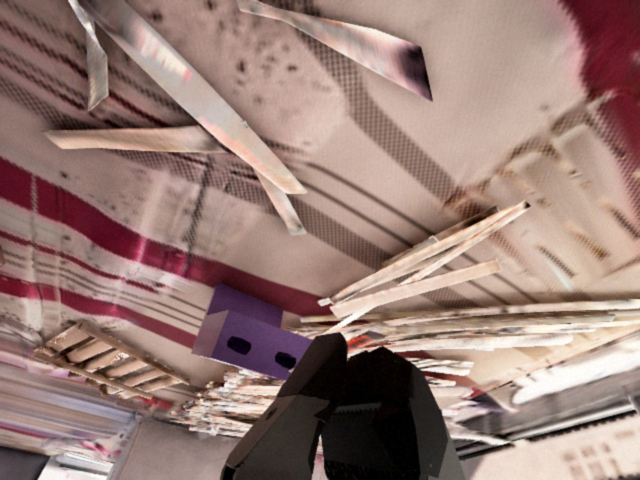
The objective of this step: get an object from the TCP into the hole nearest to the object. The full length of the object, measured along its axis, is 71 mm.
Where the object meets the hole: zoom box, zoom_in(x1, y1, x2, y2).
zoom_in(240, 320, 340, 420)
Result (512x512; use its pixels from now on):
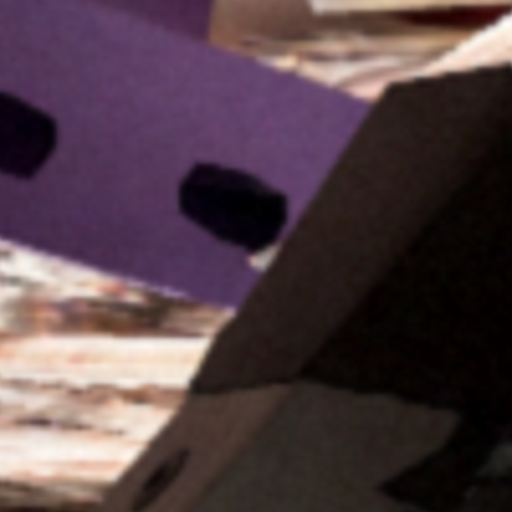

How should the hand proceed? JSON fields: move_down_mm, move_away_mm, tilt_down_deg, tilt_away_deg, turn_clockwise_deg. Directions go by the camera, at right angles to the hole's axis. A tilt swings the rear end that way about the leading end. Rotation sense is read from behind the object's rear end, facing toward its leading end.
{"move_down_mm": -4.8, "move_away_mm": -5.7, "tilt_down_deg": 13, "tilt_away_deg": 6, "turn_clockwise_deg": 0}
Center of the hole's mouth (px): x=233, y=206
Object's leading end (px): x=281, y=270
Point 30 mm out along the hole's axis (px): x=384, y=228
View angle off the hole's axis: 24 deg
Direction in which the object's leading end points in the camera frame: [-0.42, 0.48, 0.77]
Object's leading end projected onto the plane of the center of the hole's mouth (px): x=277, y=269
